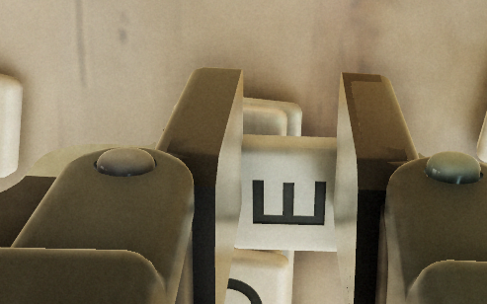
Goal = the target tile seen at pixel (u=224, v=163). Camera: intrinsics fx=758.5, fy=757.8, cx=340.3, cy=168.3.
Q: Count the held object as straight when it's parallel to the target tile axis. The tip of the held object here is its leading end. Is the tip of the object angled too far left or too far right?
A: Too far left

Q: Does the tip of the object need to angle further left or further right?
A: Further right

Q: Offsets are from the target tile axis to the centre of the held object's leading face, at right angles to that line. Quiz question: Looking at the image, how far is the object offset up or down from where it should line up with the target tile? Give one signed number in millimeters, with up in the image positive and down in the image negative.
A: -1.4 mm

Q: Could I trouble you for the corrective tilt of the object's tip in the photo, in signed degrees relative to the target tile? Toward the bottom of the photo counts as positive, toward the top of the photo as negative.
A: +11.8°

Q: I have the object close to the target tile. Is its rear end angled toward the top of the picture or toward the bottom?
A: Bottom

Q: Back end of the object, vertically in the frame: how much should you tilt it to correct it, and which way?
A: 11.8°, up

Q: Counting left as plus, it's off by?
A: -12.8 mm

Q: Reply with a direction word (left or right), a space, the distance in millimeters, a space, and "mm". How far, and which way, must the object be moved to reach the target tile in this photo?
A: left 12.8 mm
